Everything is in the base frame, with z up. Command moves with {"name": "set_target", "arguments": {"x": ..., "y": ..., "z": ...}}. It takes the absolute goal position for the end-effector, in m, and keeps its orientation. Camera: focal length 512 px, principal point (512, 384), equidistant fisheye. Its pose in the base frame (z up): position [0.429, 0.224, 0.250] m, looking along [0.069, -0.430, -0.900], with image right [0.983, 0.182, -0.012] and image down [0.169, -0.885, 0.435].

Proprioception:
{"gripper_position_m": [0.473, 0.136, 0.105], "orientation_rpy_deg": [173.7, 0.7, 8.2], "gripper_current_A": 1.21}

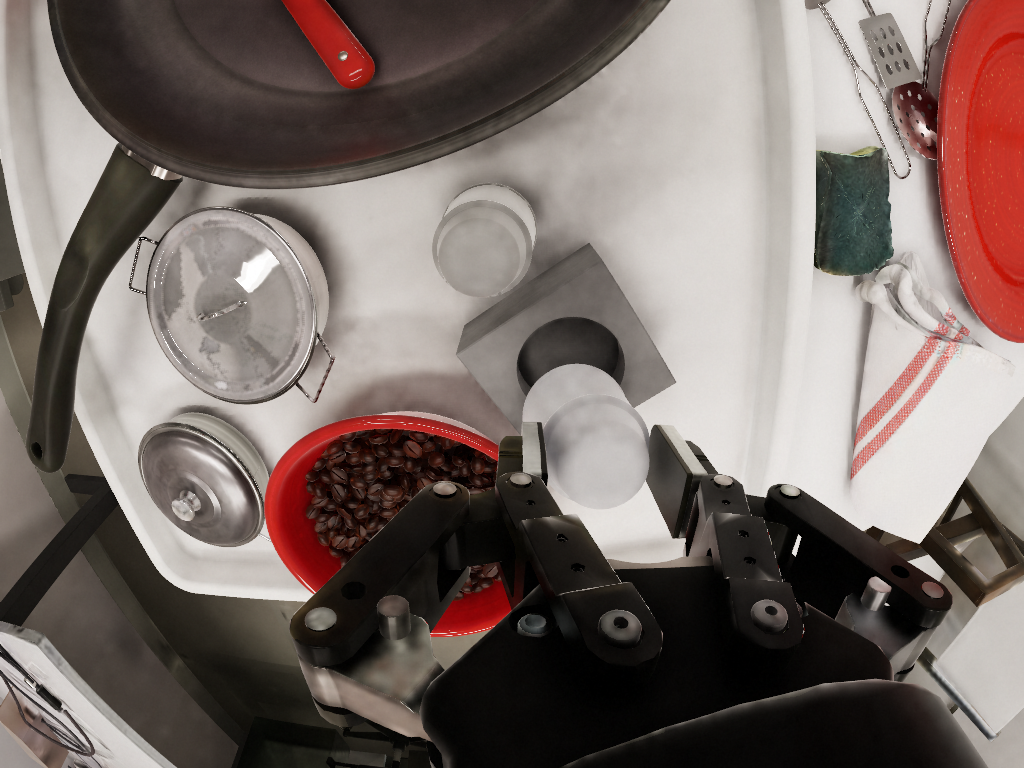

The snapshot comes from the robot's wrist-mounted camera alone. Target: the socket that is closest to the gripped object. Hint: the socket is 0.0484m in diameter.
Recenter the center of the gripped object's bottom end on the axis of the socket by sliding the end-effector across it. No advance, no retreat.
{"name": "set_target", "arguments": {"x": 0.469, "y": 0.152, "z": 0.105}}
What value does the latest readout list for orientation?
[173.7, 0.7, 8.2]
